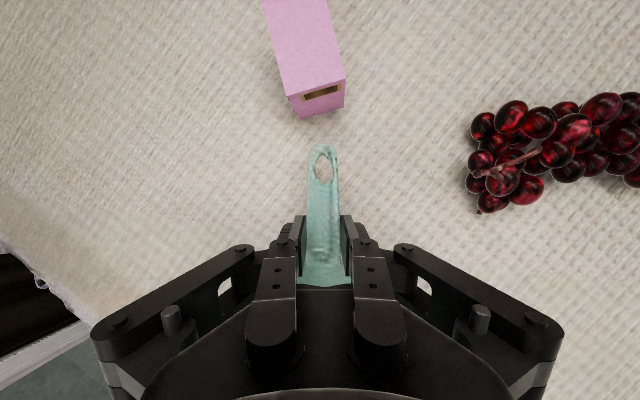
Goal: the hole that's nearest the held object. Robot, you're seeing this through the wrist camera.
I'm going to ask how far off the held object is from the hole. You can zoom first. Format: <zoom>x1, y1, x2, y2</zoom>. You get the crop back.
<zoom>200, 30, 440, 270</zoom>
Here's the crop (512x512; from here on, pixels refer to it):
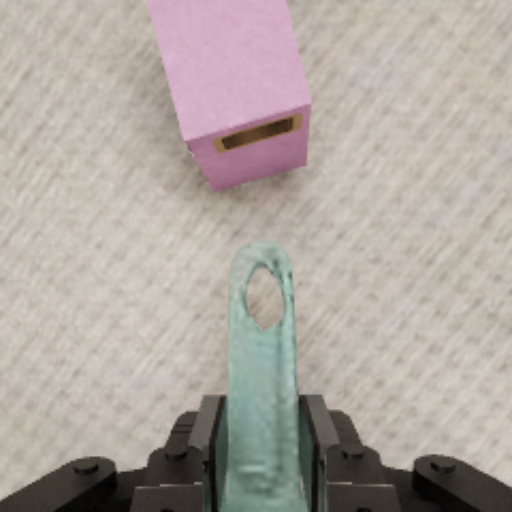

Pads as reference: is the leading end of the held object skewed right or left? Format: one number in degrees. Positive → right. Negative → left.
0

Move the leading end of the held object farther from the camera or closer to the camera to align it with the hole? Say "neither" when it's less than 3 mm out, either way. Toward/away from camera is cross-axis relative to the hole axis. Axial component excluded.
neither

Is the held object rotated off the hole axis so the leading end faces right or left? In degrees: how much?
Right, 14°

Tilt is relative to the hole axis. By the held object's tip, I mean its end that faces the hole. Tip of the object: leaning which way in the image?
Right

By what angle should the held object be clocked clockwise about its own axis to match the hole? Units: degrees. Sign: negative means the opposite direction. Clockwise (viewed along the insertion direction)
-4

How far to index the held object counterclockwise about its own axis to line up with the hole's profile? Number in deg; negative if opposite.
4
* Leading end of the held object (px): [261, 242]
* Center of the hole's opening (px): [258, 134]
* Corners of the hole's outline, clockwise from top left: [220, 138], [293, 116], [293, 130], [225, 150]
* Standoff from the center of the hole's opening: 31 mm
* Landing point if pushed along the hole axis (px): [235, 143]
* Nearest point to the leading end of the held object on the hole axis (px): [284, 235]
